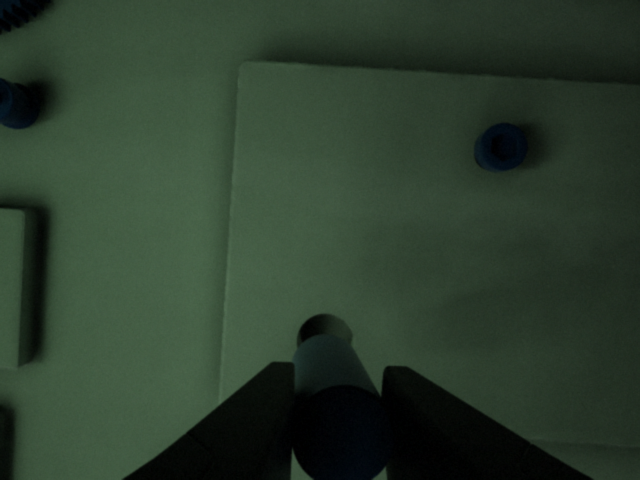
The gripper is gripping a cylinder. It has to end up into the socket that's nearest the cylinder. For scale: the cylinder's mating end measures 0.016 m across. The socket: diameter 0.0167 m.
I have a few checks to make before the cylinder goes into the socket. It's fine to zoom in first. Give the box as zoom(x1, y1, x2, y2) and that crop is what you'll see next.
zoom(200, 200, 480, 480)
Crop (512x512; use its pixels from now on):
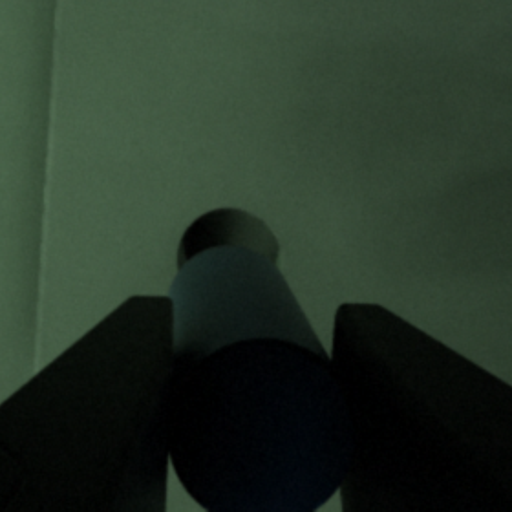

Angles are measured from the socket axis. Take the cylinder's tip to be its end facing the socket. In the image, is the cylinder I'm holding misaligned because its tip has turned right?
No

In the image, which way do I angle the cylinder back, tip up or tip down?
Tip up

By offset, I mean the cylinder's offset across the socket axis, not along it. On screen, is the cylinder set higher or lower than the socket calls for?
higher

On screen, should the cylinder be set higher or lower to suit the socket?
lower
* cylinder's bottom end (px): (228, 306)
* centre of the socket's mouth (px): (229, 259)
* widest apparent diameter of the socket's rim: 104 px
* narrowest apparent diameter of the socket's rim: 102 px
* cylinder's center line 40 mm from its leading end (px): (253, 398)
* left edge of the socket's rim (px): (177, 259)

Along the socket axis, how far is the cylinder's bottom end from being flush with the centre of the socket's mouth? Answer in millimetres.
Unclear from nearly end-on: probably 31 to 50 mm. A side view would help.
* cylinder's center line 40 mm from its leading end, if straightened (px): (218, 418)
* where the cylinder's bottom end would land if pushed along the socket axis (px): (234, 247)
